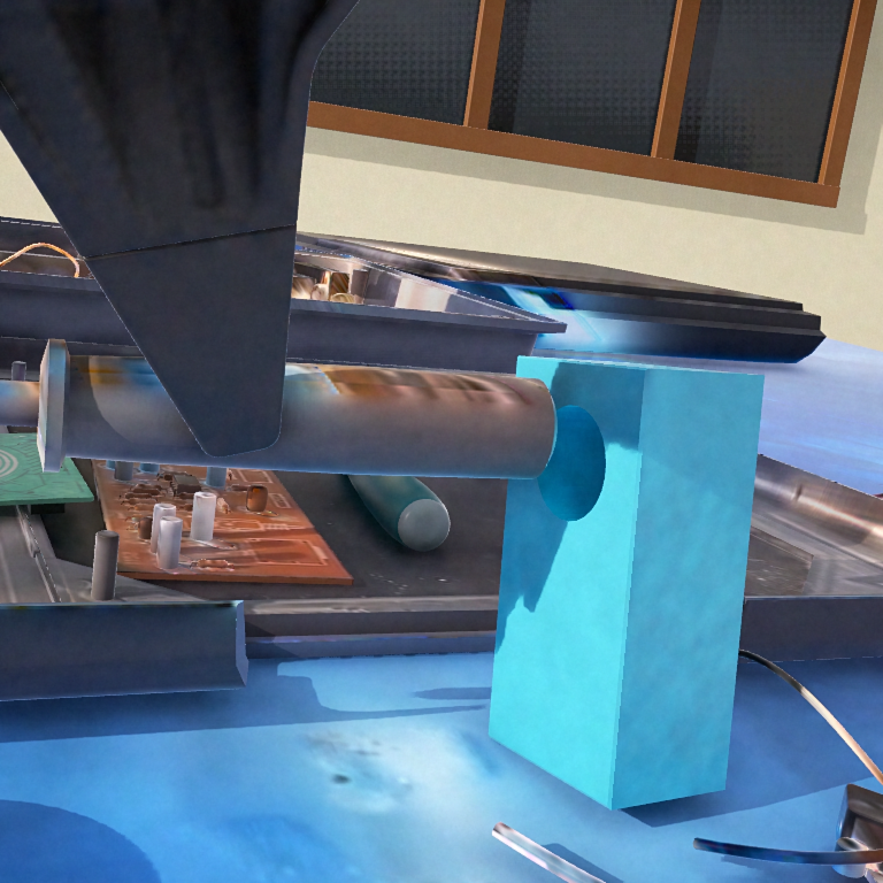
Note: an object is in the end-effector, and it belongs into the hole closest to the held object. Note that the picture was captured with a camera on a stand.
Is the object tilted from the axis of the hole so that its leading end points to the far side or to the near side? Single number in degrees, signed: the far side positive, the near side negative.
-12

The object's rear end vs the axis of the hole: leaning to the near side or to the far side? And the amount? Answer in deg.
Far side, 12°

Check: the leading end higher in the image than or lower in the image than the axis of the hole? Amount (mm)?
Higher, 6 mm

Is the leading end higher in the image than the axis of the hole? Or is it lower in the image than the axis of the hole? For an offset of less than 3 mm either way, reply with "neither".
Higher

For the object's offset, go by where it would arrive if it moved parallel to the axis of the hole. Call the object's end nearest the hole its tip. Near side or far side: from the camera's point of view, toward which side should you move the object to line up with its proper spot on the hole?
Near side

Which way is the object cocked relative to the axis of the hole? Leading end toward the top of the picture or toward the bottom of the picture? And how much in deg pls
Down, 1°

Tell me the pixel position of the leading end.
(541, 429)

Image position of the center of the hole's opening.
(569, 463)

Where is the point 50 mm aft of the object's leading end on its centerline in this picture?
(249, 414)

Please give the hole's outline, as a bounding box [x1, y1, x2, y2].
[535, 405, 605, 521]

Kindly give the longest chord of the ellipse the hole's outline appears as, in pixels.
116 px

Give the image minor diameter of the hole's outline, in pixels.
70 px

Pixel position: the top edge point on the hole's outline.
(570, 405)

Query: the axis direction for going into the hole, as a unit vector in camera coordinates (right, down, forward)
[0.86, 0.02, 0.51]

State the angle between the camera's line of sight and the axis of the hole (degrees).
53°

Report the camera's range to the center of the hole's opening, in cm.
20.8 cm

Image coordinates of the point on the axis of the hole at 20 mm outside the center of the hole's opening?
(470, 462)

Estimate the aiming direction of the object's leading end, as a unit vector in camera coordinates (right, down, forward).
[0.94, 0.04, 0.33]

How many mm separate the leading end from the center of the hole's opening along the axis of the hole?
5 mm

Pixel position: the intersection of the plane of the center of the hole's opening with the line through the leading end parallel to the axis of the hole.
(563, 429)

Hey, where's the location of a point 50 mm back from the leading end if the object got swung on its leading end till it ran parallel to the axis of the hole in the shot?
(268, 422)

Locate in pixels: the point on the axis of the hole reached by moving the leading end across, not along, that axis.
(546, 463)
